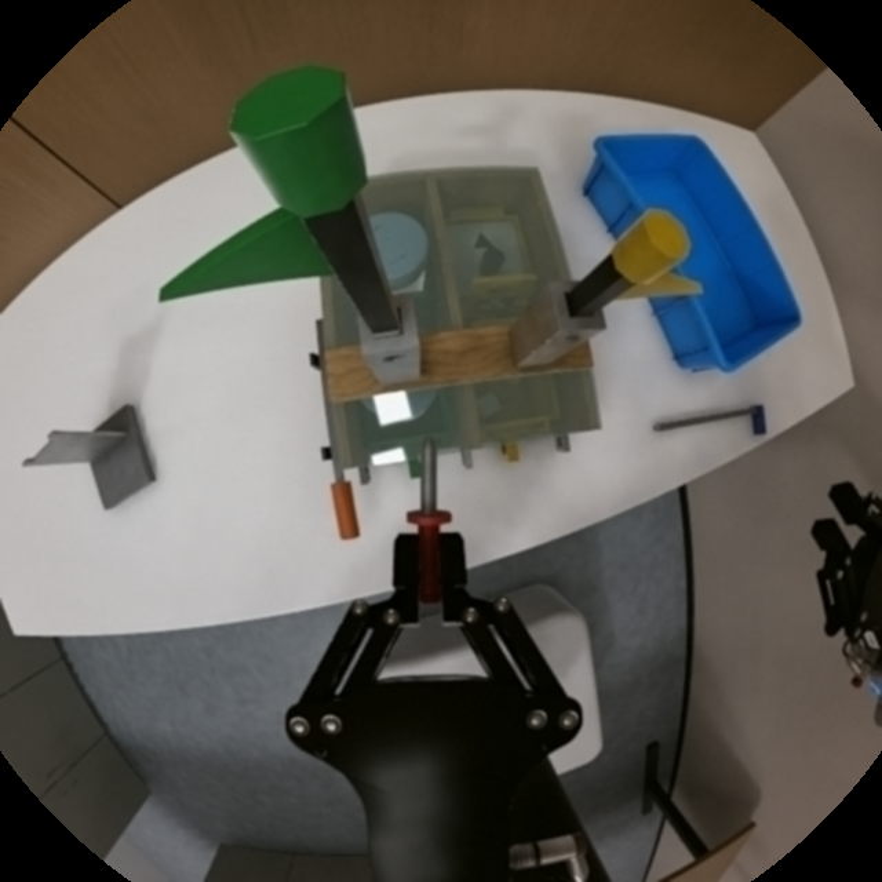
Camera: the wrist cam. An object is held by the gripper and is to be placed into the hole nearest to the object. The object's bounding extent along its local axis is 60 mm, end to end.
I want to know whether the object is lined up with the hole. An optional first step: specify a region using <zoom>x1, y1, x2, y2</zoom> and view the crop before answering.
<zoom>290, 310, 510, 530</zoom>
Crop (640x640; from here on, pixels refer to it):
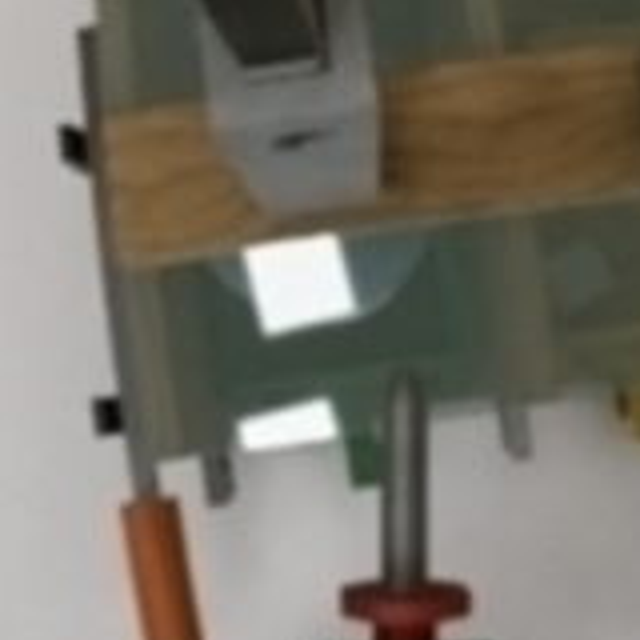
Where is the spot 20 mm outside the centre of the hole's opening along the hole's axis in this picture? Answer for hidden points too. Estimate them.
(323, 297)
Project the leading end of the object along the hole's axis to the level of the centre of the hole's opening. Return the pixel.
(368, 126)
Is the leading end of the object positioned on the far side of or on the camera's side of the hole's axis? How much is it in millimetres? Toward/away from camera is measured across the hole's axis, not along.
2.6 mm to the camera's side
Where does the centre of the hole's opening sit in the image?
(301, 141)
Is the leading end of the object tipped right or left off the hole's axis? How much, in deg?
9° right
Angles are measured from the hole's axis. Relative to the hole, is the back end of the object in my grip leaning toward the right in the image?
No
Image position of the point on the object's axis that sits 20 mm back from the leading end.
(404, 531)
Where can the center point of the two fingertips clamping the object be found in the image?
(404, 625)
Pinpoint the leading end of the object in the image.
(404, 367)
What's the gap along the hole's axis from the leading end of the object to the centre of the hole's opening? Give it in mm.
30.1 mm
